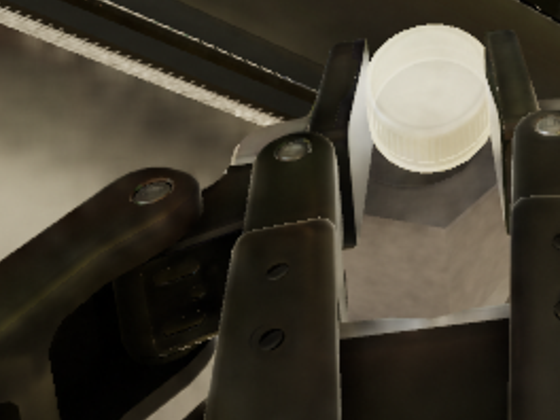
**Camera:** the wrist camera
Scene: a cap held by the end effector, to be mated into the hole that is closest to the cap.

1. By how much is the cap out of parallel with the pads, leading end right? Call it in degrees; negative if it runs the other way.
1
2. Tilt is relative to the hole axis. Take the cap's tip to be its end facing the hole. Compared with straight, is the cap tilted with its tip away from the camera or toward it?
It's tilted with its tip away from the camera.
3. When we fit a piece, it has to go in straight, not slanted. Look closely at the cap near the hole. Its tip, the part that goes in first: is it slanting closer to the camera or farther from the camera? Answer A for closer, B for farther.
B
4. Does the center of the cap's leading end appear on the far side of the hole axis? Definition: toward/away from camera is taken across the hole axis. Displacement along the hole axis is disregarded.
No
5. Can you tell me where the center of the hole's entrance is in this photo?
(418, 135)
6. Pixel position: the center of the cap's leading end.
(432, 111)
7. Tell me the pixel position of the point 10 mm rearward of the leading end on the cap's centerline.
(430, 83)
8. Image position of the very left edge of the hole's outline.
(351, 143)
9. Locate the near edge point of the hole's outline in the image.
(420, 186)
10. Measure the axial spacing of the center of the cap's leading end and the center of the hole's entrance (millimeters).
8
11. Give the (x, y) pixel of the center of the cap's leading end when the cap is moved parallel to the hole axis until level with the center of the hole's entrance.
(434, 141)
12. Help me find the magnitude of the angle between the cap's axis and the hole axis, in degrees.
18
